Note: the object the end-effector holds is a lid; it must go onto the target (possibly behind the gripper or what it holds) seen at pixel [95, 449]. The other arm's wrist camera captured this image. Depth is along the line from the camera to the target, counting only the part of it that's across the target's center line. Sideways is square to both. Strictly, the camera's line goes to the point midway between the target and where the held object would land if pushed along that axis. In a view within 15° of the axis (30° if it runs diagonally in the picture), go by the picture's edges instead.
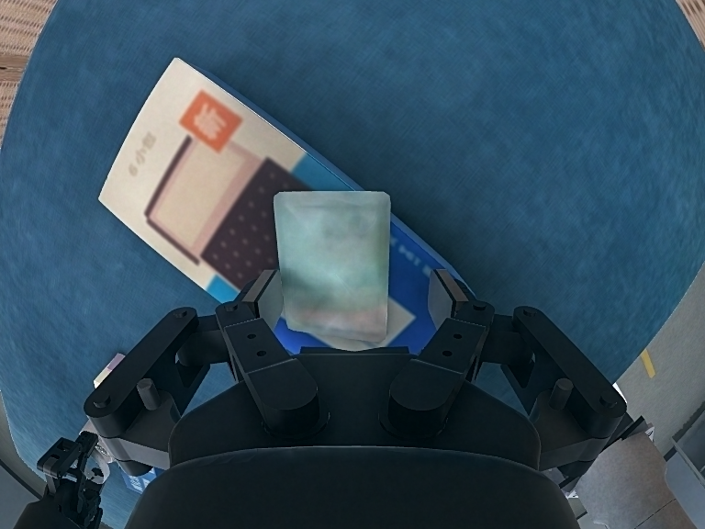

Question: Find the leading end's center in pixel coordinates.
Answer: [91, 458]
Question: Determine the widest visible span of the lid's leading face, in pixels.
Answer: 48
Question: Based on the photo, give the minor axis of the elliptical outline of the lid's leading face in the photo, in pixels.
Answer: 19
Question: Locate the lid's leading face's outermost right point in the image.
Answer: [108, 475]
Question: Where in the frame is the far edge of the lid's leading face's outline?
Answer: [86, 465]
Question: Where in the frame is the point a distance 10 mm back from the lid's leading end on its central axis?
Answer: [87, 463]
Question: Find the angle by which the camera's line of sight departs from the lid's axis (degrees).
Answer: 62
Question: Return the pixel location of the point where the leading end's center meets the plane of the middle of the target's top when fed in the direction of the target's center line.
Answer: [97, 450]
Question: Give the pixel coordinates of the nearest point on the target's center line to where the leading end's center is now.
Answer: [90, 458]
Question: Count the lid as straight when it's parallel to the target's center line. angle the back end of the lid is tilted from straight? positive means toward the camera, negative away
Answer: +9°
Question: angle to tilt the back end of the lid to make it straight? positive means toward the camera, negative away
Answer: -9°
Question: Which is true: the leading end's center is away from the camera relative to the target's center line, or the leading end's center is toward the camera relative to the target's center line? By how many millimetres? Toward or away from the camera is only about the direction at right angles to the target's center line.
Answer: Hard to tell from this view: probably between 9 mm toward and 8 mm away. A closer look or another angle would help.
